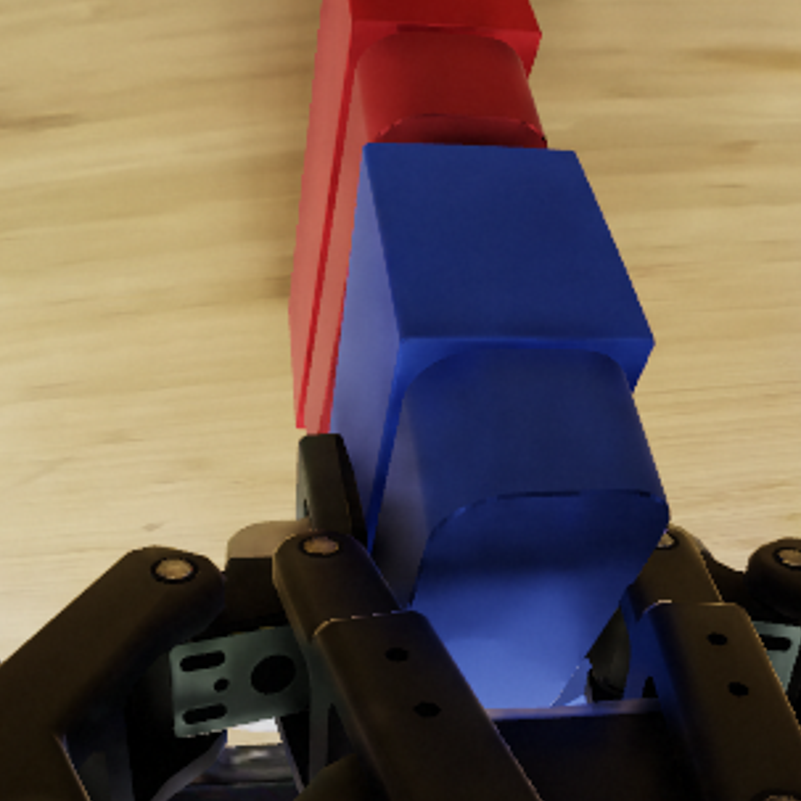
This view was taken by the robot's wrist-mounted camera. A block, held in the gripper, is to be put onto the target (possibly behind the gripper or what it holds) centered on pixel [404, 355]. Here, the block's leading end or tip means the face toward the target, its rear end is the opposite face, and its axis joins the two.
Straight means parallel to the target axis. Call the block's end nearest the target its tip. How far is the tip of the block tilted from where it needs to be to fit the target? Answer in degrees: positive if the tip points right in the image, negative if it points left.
-2°
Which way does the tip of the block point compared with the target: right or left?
Left
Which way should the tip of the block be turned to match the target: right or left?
Right
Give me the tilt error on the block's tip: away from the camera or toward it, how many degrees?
Away from the camera, 8°
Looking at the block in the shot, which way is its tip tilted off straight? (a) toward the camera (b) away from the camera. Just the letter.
b
